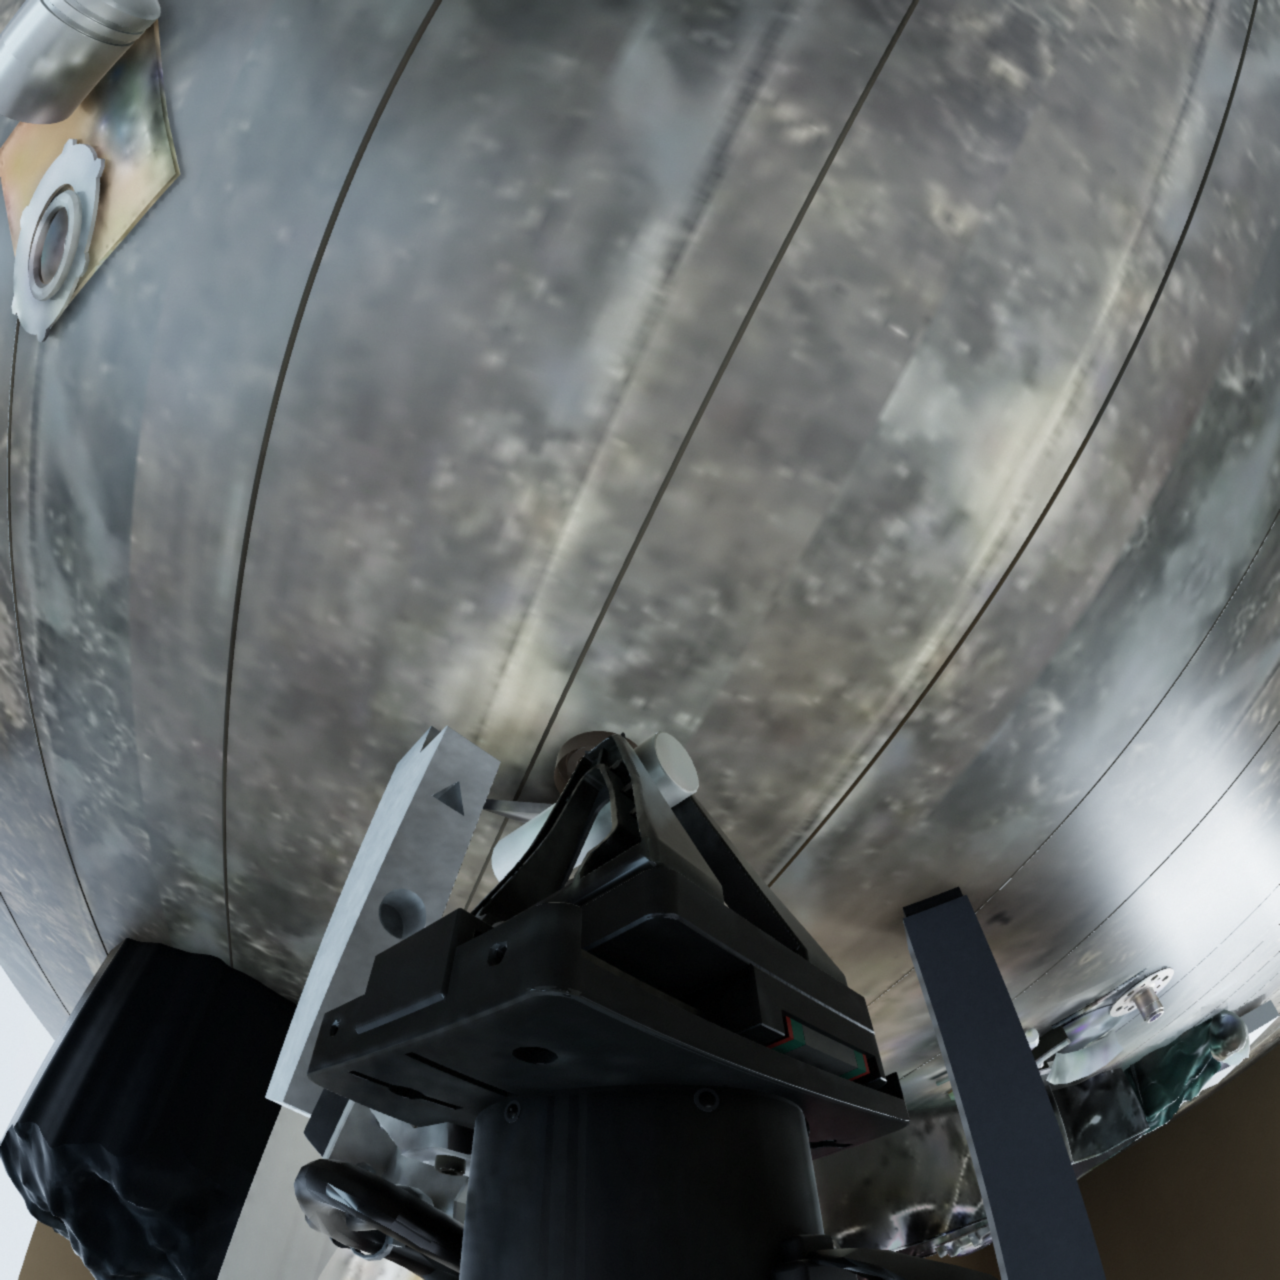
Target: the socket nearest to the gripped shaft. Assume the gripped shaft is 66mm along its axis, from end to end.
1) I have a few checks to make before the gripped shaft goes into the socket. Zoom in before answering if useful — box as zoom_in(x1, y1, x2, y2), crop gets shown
zoom_in(270, 640, 750, 1120)
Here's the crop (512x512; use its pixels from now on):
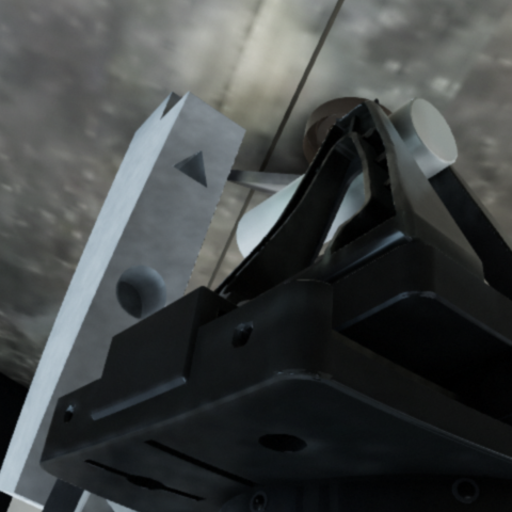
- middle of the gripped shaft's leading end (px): [260, 241]
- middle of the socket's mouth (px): [142, 291]
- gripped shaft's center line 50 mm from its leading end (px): [389, 164]
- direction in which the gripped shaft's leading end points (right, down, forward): [-0.75, 0.57, 0.33]
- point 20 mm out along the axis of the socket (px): [163, 279]
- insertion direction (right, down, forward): [-0.65, 0.54, 0.54]
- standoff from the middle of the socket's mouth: 79 mm
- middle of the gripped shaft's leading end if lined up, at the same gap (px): [243, 231]
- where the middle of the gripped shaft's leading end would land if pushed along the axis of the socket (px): [155, 299]

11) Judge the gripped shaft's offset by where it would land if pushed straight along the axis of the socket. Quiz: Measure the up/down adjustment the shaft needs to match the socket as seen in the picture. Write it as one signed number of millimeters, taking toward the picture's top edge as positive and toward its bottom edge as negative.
+1 mm

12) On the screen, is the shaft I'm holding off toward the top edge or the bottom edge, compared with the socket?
bottom

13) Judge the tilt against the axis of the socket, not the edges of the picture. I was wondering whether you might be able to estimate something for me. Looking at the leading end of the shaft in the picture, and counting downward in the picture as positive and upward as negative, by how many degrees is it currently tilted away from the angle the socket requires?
+9.5°

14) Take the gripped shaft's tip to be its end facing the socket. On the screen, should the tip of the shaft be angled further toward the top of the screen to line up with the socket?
Yes

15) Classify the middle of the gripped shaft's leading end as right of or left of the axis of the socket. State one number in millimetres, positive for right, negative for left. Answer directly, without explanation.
6

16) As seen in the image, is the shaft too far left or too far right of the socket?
Too far right

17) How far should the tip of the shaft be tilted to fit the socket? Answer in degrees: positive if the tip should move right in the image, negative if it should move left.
+9.3°

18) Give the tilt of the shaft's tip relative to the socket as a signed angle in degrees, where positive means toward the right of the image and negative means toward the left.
-9.3°
